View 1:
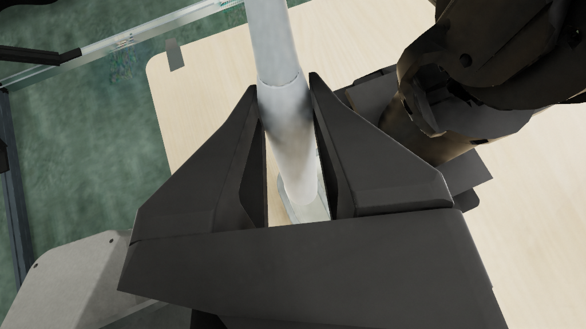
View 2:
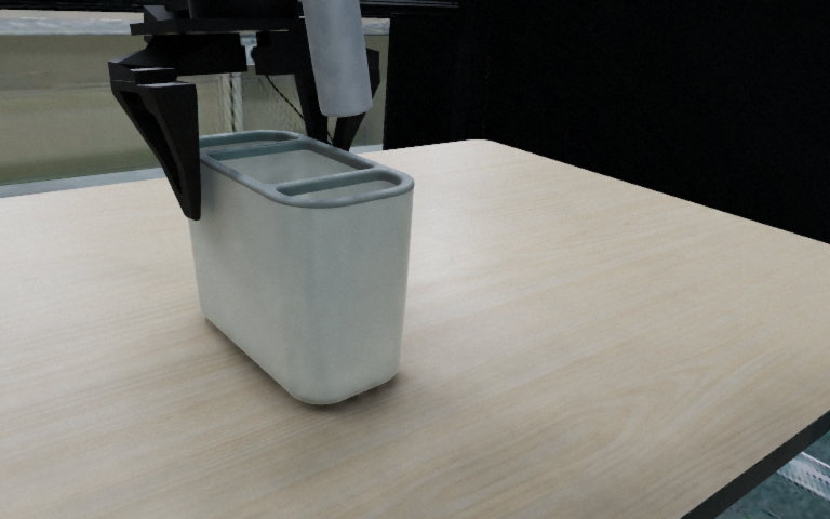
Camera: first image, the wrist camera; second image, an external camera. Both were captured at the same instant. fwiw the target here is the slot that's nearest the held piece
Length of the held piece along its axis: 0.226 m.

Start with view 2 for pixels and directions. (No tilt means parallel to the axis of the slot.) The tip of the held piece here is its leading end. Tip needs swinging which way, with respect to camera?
Toward the camera.

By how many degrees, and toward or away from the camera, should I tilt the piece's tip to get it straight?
3 degrees, toward the camera.

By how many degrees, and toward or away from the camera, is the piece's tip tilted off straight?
3 degrees, away from the camera.

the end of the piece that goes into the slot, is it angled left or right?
right

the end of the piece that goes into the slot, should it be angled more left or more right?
left
